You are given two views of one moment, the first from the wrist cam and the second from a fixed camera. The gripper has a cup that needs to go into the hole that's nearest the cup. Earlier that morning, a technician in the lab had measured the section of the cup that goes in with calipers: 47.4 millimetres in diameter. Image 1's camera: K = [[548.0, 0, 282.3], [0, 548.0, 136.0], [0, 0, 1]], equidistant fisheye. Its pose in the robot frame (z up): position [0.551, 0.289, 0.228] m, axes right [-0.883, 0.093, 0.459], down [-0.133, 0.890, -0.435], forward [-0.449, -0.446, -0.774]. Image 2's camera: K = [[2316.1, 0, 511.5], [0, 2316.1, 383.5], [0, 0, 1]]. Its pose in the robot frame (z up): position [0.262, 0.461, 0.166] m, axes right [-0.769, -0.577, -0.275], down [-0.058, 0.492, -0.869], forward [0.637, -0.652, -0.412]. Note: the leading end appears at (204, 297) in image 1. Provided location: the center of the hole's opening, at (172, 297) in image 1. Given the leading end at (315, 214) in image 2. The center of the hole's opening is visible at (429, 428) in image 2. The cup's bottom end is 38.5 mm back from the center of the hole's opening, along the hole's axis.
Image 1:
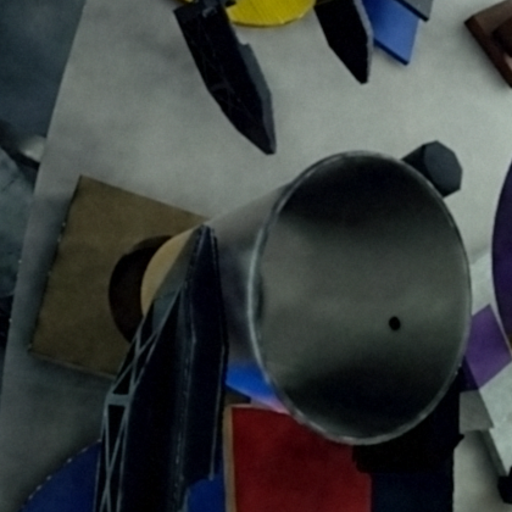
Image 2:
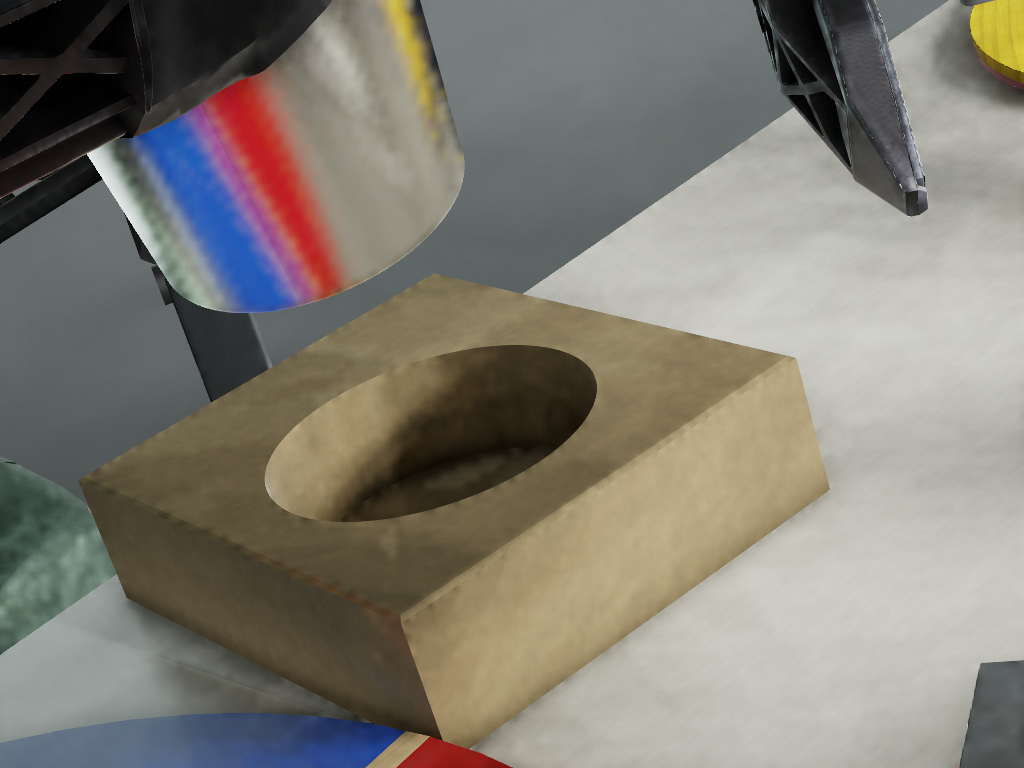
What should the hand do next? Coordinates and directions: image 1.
Swing the cup's back end 7 degrees left and 10 degrees up in the image, pivoting on its leading end. Shift the cup 7.0 mm up in the image. Then push it straight in.
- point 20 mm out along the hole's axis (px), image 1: (188, 287)
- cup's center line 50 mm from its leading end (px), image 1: (291, 298)
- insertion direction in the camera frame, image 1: [-0.46, 0.44, 0.77]
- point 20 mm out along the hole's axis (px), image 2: (389, 308)
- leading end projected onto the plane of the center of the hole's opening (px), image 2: (397, 452)
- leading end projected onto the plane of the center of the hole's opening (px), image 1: (171, 315)

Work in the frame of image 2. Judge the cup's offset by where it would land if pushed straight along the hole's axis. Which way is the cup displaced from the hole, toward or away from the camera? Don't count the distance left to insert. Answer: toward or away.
toward
